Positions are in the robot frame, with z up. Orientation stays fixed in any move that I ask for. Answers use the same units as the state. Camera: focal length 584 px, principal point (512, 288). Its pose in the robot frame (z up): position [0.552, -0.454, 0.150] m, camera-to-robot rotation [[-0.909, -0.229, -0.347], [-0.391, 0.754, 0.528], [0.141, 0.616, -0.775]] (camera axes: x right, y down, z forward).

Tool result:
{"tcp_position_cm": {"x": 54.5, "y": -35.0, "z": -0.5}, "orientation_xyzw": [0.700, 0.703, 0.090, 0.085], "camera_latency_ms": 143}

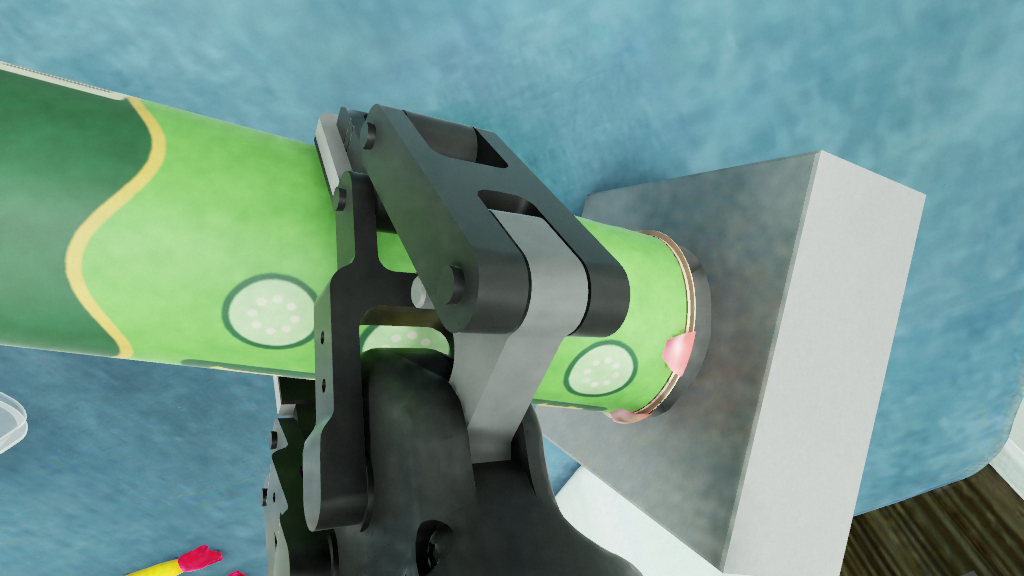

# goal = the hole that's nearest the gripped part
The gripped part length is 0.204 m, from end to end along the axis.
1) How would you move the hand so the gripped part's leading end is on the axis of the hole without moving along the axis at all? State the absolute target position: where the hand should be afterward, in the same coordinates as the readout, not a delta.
{"x": 54.5, "y": -33.9, "z": -2.0}

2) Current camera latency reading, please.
143 ms
